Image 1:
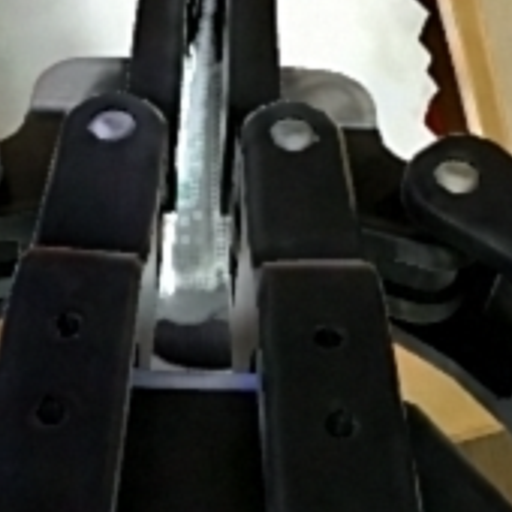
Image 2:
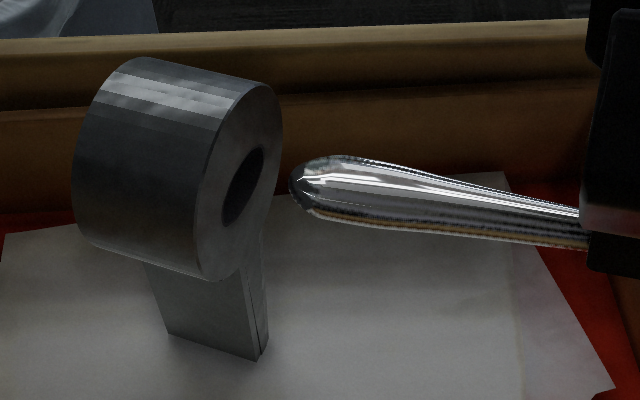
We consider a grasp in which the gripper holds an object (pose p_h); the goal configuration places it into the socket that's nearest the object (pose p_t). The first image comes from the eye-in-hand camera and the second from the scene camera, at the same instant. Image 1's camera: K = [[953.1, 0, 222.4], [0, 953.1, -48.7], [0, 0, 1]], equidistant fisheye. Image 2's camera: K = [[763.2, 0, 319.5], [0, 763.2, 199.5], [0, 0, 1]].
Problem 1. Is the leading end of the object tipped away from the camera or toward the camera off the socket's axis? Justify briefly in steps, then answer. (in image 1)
If it were straight, the object would be seen about 40° from end-on
It's seen about 35° from end-on
Its back end leans 40 - 35 = 5° toward the camera, so its leading end points away from the camera
Answer: Away

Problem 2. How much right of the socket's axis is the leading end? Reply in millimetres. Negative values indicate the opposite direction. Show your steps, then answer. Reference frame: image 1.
Leading end at (185, 317), socket at (200, 343)
Gap along the axis ≈ 12.2 mm
Pushed straight in, it lands at (182, 350)
Its miss has a component of 17.0 px left
Scale that way ≈ 4.37 px/mm
Offset = 17.0 / 4.37 = 3.9 mm
Answer: -3.9

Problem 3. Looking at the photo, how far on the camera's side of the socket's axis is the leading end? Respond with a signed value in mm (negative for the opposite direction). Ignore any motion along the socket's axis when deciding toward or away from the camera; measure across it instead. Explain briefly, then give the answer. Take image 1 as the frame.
Image 1: leading end at (185, 317), socket at (200, 343)
Image 2: leading end at (289, 178), socket at (244, 184)
Let g be the gap along the axis, d the offset away from image 1's camera, and s the offset to the right in image 1
s ≈ -3.9 mm
In image 1 it looks 5.5 mm out along the axis: 0.63 g + 0.78 d + 0.01 s = 5.5
In image 2 it looks 11.5 mm out along the axis: 0.94 g + 0.27 d - 0.22 s = 11.5
Solving: g = 12.1 mm, d = -2.7 mm
Answer: 2.7

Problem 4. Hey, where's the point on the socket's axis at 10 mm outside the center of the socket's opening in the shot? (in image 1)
(202, 315)

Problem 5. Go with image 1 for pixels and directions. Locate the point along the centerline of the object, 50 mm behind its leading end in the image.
(195, 161)

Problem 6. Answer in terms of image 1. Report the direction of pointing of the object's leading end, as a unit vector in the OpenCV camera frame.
[-0.07, 0.84, 0.55]

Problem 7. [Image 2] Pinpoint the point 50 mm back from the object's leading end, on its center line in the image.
(473, 213)

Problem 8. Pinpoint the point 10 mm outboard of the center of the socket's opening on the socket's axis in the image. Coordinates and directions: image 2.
(277, 193)

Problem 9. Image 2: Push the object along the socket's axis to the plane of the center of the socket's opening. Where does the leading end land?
(248, 167)

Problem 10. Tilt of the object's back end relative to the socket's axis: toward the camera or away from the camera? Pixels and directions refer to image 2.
Toward

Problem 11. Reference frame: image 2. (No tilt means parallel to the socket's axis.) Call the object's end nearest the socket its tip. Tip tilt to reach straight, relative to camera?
4° toward the camera.
